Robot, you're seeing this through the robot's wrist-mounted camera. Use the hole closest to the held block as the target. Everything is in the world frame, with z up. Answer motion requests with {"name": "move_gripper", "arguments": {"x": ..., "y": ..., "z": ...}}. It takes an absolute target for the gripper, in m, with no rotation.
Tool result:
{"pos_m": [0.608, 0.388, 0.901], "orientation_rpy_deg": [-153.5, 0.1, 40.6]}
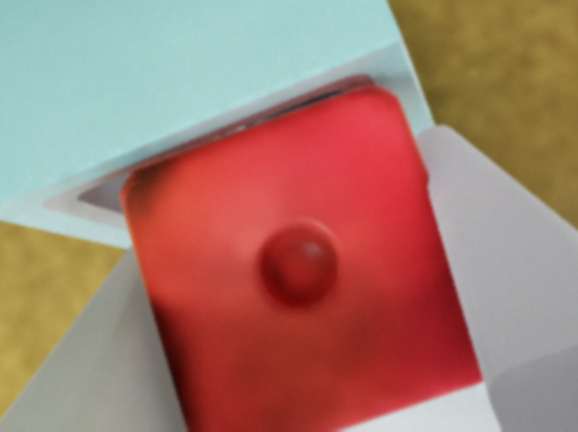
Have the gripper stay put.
{"name": "move_gripper", "arguments": {"x": 0.608, "y": 0.388, "z": 0.901}}
